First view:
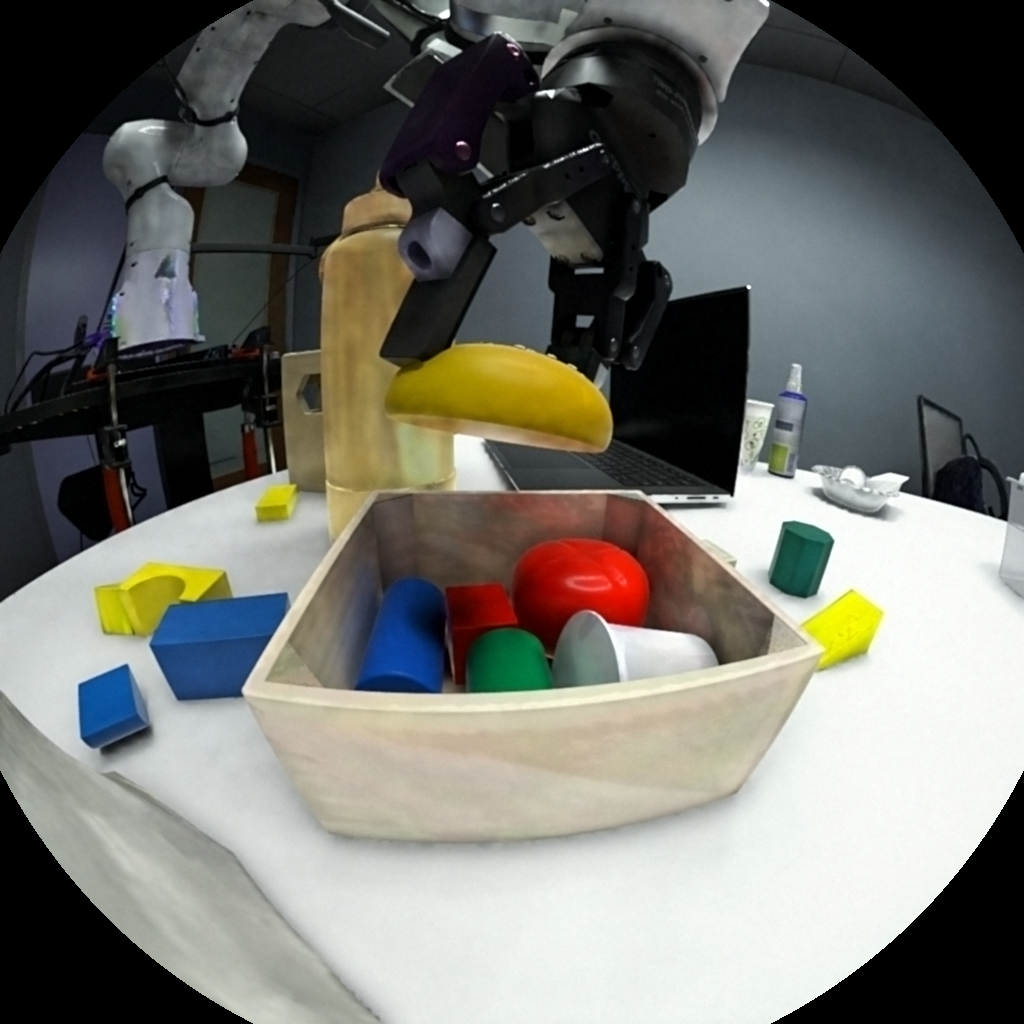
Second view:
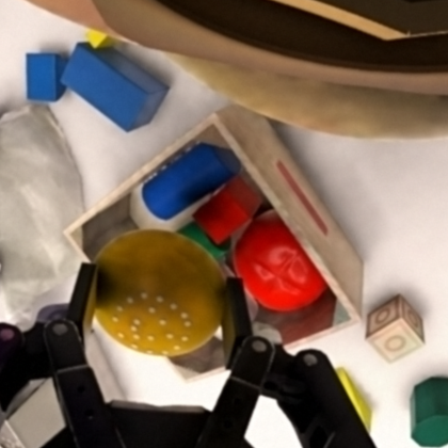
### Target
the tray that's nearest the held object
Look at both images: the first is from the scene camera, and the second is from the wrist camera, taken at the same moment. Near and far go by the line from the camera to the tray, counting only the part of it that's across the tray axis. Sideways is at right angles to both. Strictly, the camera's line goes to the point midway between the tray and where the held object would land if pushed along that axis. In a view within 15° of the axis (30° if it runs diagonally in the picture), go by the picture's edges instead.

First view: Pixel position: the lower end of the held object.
[495, 434]

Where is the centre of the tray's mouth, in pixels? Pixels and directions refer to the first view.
[533, 549]

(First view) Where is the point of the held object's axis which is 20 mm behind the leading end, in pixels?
[506, 368]

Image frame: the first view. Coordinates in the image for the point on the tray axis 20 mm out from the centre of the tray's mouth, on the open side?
[536, 488]

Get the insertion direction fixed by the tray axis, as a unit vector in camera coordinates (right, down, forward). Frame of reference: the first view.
[-0.04, 0.94, 0.34]

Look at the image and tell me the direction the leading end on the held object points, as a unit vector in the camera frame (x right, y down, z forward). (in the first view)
[-0.16, 0.98, 0.12]

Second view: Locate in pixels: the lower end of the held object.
[158, 289]

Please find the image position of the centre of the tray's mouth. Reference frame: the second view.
[197, 275]

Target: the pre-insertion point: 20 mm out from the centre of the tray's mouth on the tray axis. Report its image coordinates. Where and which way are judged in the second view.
[183, 294]

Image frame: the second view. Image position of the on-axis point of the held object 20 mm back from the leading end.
[149, 314]

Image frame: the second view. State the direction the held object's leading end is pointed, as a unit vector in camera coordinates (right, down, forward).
[0.10, -0.34, 0.94]

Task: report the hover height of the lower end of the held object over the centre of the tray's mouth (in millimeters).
36 mm

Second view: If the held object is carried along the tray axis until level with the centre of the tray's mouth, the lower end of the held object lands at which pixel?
[187, 255]

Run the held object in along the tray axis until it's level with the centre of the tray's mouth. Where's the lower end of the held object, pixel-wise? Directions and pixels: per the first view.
[492, 546]

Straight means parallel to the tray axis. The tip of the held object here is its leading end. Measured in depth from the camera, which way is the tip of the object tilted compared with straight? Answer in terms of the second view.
Away from the camera

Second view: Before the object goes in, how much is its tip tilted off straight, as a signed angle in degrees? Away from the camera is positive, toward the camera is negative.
+9°

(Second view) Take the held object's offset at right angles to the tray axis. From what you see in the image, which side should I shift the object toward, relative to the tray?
The right

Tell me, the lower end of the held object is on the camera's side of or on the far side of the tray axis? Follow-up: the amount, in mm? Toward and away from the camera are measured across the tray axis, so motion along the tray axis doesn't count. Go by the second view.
Camera's side, 7 mm

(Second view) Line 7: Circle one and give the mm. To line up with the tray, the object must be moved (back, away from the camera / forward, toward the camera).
Back, away from the camera, 7 mm

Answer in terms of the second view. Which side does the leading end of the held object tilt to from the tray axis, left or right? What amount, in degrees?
Left, 12°

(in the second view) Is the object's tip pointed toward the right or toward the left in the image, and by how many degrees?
Toward the left, 12°
